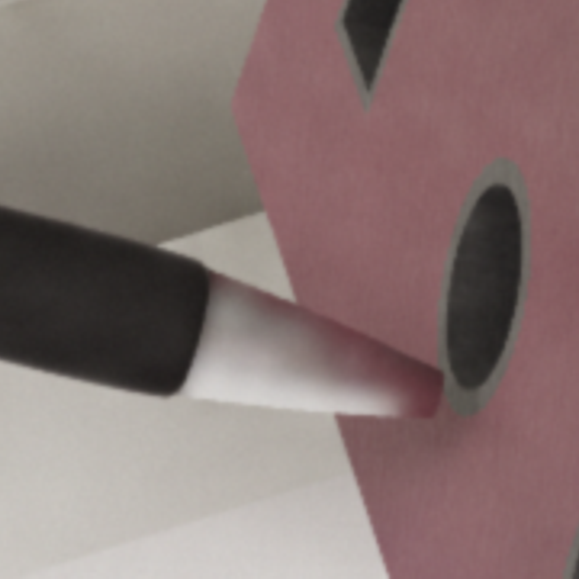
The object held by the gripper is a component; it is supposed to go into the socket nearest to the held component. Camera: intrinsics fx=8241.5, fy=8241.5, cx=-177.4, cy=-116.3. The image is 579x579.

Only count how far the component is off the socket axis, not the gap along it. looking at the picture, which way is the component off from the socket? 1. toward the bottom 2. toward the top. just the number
1

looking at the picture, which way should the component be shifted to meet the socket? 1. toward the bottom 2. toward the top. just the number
2

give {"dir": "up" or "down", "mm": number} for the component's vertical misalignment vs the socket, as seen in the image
{"dir": "down", "mm": 8}

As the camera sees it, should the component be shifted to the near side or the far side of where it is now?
the far side

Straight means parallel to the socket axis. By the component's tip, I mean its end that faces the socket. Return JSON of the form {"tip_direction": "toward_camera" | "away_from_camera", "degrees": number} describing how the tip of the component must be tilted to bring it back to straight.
{"tip_direction": "away_from_camera", "degrees": 8.9}

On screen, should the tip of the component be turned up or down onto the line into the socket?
up

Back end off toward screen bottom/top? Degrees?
Toward screen top, 5.3°

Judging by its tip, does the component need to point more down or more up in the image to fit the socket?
up
